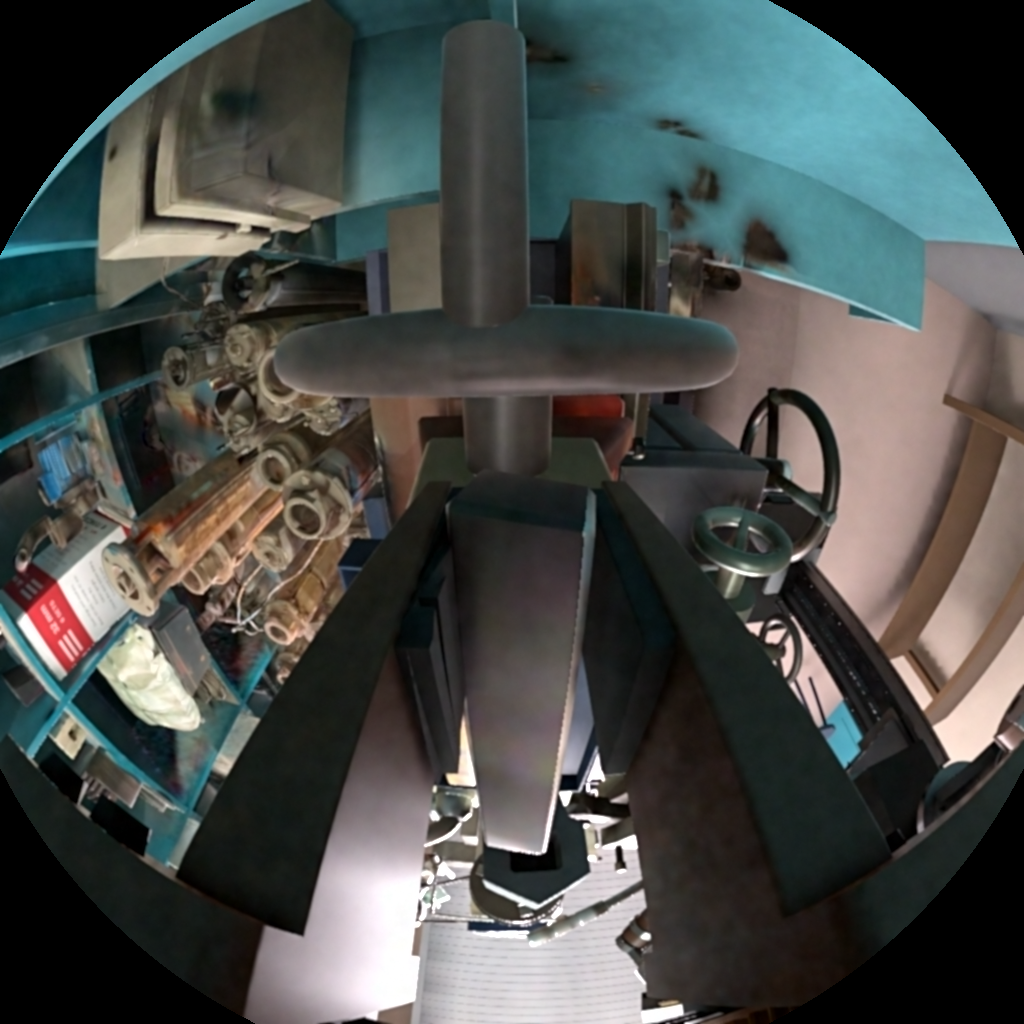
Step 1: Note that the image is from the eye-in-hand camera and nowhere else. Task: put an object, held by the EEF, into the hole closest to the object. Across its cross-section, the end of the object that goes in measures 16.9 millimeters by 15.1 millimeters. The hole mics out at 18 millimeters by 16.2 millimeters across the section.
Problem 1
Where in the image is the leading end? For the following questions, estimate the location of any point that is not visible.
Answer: x=519, y=829
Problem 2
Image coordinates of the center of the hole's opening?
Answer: x=535, y=851
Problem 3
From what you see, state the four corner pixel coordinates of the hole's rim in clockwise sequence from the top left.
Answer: x=508, y=832, x=558, y=829, x=563, y=869, x=510, y=872
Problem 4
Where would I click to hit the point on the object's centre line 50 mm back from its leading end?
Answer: x=524, y=733
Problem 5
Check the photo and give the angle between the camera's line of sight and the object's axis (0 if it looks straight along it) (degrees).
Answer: 22.4°
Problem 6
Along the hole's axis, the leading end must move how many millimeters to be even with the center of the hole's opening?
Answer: Hard to tell when looking along the axis: roughly 19 to 36 mm. A side view would help.
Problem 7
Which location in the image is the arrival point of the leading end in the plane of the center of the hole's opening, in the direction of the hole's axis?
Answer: x=517, y=851
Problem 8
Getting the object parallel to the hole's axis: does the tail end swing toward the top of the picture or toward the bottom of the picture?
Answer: down
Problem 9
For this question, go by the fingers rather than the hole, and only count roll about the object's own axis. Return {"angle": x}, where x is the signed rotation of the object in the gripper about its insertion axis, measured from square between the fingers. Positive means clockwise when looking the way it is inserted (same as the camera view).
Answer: {"angle": 10.9}
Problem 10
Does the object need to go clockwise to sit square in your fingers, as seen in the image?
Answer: No
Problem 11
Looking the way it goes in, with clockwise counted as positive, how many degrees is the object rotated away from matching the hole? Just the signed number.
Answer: +13.8
